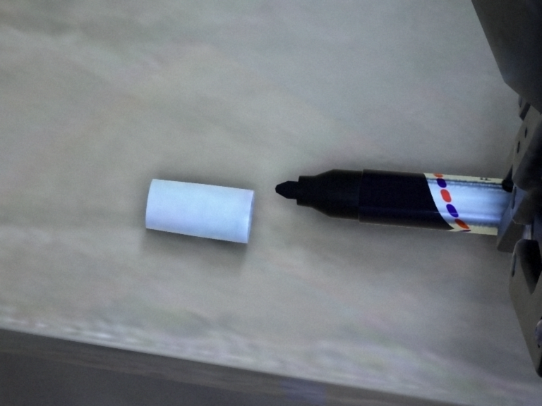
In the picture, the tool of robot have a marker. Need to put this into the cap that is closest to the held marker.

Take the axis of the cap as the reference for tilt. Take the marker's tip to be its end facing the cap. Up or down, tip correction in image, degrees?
Up 3°

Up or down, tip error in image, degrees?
Down 3°

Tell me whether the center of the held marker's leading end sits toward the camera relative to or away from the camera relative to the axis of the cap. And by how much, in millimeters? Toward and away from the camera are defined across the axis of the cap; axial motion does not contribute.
Unclear from this view: somewhere between 16 mm toward and 4 mm away. I'd look again from closer, or from another side.

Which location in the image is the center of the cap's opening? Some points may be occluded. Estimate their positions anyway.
[250, 216]

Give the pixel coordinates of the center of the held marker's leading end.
[275, 188]

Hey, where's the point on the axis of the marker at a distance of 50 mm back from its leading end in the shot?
[462, 204]

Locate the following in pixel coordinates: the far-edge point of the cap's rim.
[252, 216]

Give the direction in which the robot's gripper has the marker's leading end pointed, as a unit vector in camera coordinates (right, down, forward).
[-0.99, -0.08, 0.12]

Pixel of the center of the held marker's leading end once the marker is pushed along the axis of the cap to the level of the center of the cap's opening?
[254, 185]
